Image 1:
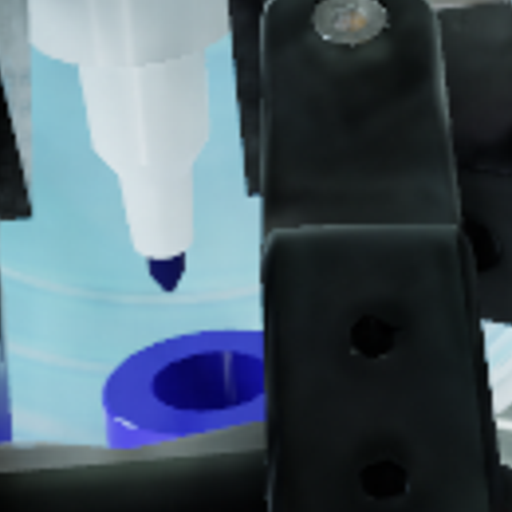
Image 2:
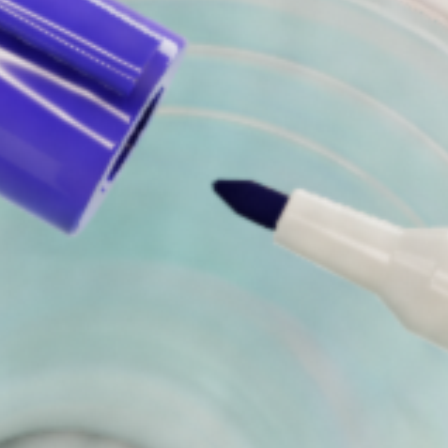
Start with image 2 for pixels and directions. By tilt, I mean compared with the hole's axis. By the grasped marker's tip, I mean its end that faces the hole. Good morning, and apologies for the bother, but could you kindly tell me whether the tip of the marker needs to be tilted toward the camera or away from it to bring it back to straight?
Toward
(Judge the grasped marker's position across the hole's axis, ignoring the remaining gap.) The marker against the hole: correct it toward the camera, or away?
toward the camera
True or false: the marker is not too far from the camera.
False
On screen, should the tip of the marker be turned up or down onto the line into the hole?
up
